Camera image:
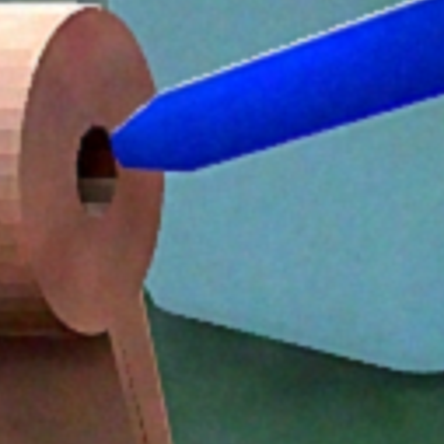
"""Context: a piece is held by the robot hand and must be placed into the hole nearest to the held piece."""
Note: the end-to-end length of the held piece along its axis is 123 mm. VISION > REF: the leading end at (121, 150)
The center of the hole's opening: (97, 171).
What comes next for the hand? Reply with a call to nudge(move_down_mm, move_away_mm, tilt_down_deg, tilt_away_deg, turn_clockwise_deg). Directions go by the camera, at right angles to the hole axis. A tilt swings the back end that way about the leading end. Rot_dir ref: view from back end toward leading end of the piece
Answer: nudge(1.7, 2.1, 18, 4, 0)
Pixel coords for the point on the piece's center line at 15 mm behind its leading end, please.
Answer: (288, 94)
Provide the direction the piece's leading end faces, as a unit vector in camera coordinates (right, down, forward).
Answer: [-0.92, 0.27, 0.27]
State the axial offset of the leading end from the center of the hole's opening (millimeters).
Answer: 3.1 mm
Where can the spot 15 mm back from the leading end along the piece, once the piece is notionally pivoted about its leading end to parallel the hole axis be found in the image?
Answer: (300, 154)
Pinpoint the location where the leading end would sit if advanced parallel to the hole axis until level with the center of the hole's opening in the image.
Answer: (85, 149)
